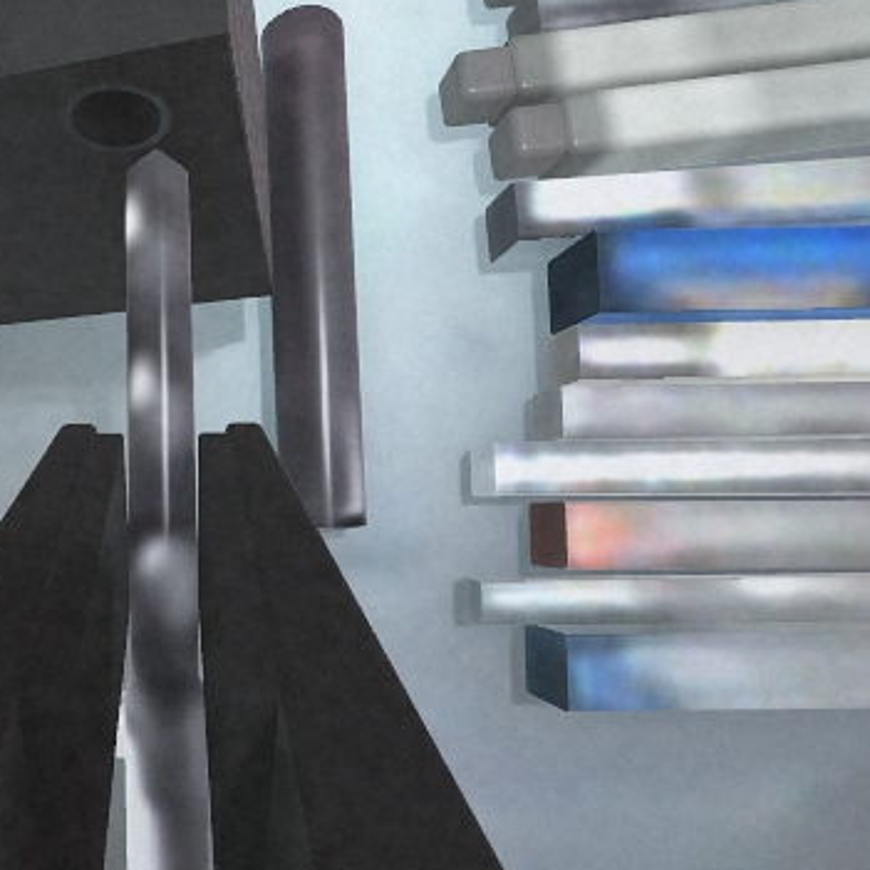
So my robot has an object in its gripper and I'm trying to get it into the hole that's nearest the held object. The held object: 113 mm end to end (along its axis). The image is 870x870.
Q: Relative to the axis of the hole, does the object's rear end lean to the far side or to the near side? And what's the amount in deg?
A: 0 deg
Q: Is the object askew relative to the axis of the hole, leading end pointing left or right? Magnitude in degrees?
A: Right, 1 deg
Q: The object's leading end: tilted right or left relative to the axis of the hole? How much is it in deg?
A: Right, 1 deg
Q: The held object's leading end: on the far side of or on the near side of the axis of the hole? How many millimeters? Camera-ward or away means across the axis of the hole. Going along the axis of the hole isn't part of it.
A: Far side, 0.5 mm
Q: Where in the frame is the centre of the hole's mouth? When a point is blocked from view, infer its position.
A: (116, 120)
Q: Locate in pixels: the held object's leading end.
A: (156, 151)
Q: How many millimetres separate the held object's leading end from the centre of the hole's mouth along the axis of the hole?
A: 3.8 mm
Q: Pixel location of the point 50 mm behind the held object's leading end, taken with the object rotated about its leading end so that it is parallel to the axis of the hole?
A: (171, 546)
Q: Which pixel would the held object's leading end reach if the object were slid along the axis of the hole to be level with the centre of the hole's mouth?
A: (155, 122)
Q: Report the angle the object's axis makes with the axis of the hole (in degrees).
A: 1 deg
